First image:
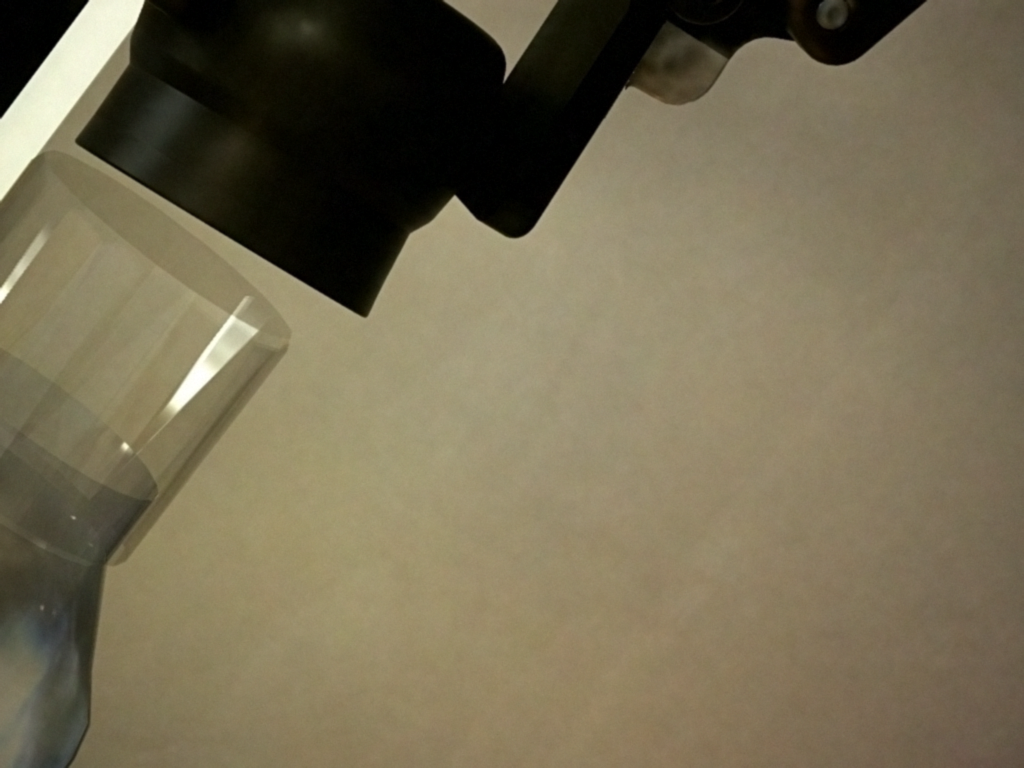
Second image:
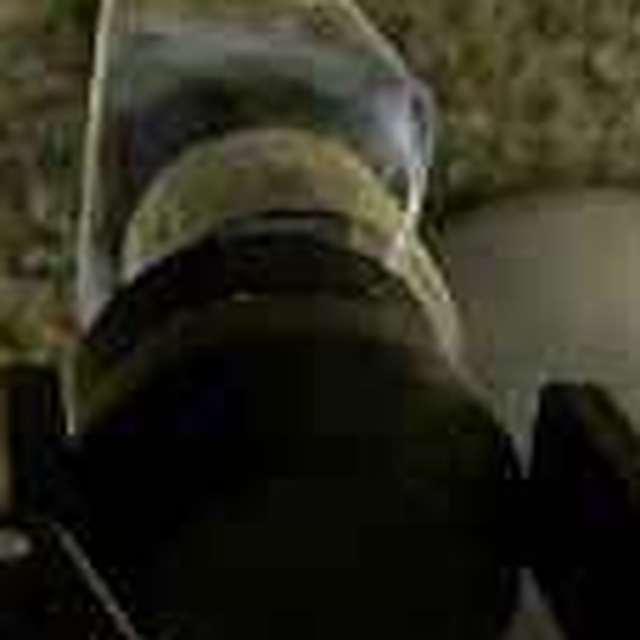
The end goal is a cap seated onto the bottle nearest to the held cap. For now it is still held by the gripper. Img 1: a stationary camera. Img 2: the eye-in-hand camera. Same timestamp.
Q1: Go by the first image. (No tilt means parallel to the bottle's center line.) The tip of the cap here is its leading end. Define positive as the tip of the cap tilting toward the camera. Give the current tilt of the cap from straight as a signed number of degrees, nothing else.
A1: 7
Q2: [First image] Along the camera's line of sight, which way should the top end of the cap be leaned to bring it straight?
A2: Toward the camera
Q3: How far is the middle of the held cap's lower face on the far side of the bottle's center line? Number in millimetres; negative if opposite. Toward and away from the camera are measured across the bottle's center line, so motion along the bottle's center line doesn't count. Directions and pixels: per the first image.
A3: 3
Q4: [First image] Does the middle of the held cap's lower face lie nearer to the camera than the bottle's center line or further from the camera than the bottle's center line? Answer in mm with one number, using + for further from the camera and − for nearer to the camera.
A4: 3
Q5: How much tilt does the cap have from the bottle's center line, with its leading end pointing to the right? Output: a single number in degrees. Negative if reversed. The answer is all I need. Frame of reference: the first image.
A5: 6
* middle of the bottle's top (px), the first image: [168, 243]
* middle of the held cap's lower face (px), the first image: [220, 230]
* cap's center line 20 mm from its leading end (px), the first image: [294, 108]
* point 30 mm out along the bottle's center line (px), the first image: [298, 72]
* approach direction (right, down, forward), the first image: [-0.61, 0.78, 0.12]
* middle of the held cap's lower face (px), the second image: [256, 391]
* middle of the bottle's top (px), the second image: [294, 370]
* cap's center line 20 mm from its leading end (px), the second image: [278, 488]
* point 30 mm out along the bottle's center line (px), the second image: [325, 480]
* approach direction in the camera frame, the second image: [0.04, -0.34, 0.94]
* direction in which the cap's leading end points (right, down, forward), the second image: [-0.01, -0.49, 0.87]
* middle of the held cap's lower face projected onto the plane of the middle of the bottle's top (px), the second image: [252, 374]
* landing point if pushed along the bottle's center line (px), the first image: [197, 261]
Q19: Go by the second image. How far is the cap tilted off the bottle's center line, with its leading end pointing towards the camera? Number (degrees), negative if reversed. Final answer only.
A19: 10
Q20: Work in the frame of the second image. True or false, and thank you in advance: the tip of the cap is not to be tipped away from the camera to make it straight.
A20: False
